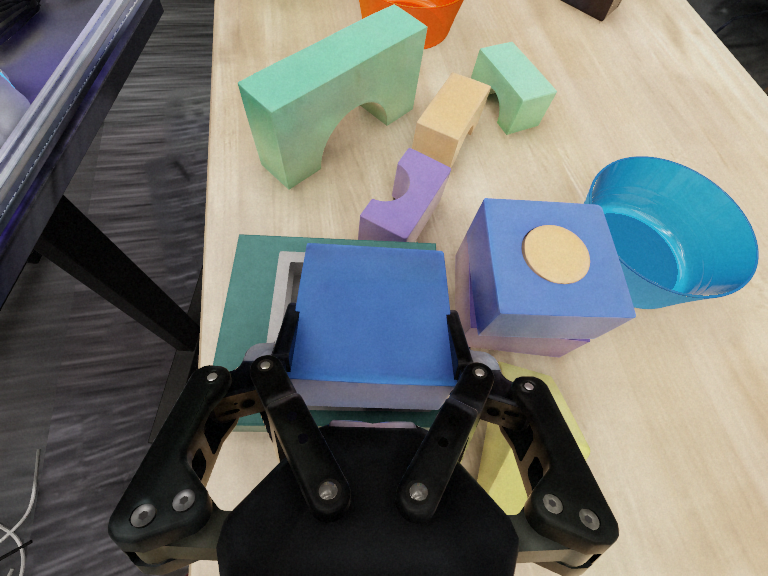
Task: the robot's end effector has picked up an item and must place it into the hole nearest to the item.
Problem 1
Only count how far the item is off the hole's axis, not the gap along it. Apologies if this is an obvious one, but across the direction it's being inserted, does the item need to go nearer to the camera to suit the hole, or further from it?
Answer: further
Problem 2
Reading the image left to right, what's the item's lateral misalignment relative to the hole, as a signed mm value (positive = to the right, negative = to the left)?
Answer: +11.9 mm
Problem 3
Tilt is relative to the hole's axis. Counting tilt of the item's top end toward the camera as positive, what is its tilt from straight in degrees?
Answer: -10°
